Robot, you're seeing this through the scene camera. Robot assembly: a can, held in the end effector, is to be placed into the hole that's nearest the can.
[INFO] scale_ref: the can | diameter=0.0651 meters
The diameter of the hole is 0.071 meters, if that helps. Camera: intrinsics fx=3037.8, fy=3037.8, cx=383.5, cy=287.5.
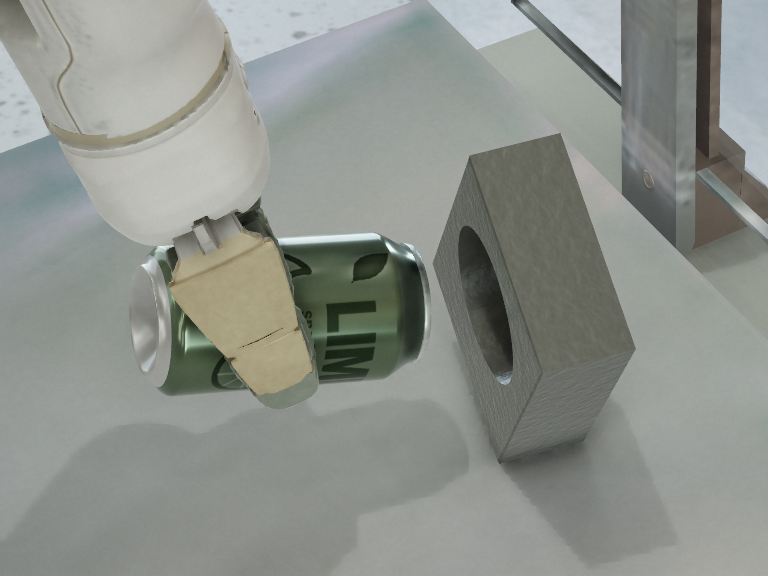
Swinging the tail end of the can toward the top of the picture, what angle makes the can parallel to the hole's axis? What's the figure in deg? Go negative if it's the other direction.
-10
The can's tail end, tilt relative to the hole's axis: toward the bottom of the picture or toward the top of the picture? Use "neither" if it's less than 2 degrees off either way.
up
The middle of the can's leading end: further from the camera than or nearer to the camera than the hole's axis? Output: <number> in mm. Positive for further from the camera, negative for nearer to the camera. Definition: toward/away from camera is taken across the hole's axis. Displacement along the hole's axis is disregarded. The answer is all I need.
21
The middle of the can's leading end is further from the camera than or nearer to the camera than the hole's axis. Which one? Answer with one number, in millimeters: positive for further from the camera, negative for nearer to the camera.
21
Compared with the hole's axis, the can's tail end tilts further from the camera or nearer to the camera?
nearer
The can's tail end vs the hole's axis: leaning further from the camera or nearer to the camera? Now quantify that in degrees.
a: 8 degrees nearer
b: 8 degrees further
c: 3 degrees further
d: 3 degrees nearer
a
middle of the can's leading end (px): (410, 303)
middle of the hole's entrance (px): (485, 305)
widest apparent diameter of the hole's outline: 164 px
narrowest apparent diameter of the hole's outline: 37 px
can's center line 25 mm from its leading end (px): (356, 307)
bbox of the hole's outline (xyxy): [458, 225, 512, 384]
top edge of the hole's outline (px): (464, 225)
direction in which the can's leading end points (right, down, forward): [0.94, -0.06, 0.33]
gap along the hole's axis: 27 mm
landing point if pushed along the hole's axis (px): (469, 288)
